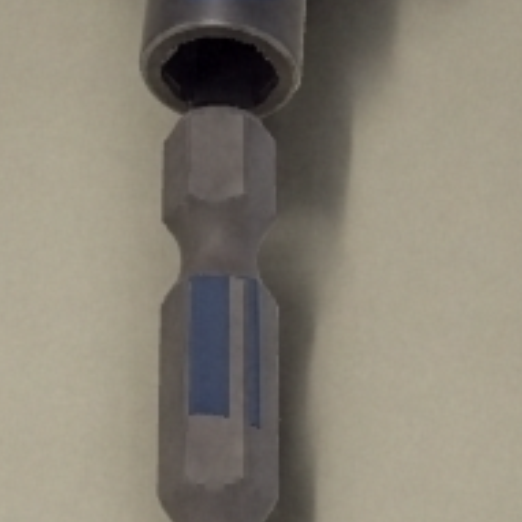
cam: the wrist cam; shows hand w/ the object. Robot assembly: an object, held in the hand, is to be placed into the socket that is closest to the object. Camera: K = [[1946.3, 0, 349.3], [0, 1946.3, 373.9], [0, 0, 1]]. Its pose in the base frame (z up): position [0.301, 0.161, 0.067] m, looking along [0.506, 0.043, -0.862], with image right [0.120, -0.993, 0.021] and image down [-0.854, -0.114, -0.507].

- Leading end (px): [219, 127]
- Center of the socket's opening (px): [220, 75]
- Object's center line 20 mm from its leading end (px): [218, 414]
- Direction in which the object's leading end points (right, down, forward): [-0.03, -0.91, 0.42]
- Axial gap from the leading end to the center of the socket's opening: 2.7 mm
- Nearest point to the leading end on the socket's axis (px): [217, 109]
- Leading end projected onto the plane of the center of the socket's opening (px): [222, 93]

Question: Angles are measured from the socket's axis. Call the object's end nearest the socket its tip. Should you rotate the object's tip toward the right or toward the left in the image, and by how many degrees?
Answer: Toward the right, 4.1°

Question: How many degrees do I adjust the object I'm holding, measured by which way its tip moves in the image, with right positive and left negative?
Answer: 4.1°

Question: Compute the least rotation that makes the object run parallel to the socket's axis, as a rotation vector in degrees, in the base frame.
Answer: [0, 6, -4]

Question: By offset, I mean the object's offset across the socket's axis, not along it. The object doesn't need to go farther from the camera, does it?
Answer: No, it doesn't.

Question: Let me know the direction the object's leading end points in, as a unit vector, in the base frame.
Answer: [0.98, 0.15, 0.10]

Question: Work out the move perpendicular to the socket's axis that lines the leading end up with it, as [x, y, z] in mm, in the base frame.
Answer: [0.0, 0.1, 1.8]

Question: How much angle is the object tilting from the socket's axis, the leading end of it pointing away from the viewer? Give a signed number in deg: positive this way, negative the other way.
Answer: -5.3

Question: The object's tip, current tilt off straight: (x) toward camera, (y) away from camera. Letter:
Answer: x
